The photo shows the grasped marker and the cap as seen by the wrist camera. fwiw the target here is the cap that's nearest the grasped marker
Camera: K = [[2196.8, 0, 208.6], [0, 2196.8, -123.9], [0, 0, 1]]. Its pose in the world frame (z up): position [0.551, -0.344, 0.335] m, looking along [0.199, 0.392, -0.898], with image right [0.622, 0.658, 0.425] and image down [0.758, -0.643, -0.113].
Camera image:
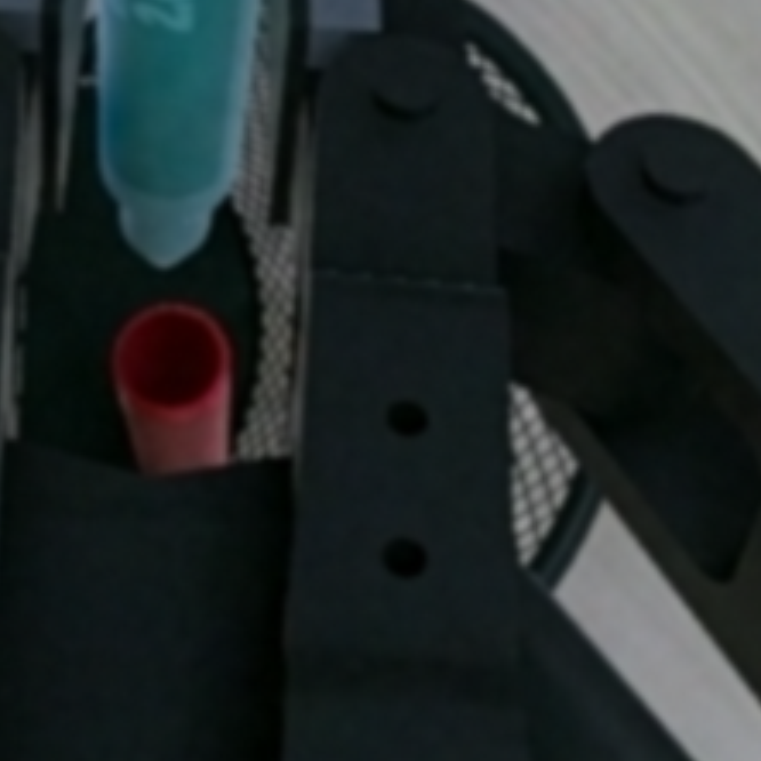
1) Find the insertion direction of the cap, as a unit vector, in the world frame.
[0.60, 0.00, -0.80]
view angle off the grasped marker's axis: 19°
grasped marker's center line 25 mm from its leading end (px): (167, 189)
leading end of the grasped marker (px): (162, 256)
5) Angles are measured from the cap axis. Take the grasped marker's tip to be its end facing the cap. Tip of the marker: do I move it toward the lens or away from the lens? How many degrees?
Toward the lens, 5°
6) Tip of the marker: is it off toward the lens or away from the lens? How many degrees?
Away from the lens, 5°
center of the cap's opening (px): (170, 359)
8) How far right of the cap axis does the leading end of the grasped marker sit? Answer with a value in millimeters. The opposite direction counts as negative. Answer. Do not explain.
0.6
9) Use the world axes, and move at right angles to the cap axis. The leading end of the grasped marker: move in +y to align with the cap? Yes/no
no
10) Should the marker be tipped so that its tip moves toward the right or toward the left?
Its tip should move toward the right.
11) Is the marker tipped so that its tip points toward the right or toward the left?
Its tip points toward the left.
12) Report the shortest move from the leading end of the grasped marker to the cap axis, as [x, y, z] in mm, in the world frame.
[1.1, -2.0, 0.8]
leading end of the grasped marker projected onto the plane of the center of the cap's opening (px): (173, 342)
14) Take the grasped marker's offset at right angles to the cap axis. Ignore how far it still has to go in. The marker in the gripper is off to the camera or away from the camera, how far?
Away from the camera, 2.4 mm.
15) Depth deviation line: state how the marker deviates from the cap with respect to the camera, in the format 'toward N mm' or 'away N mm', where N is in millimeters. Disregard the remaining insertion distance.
away 2.4 mm
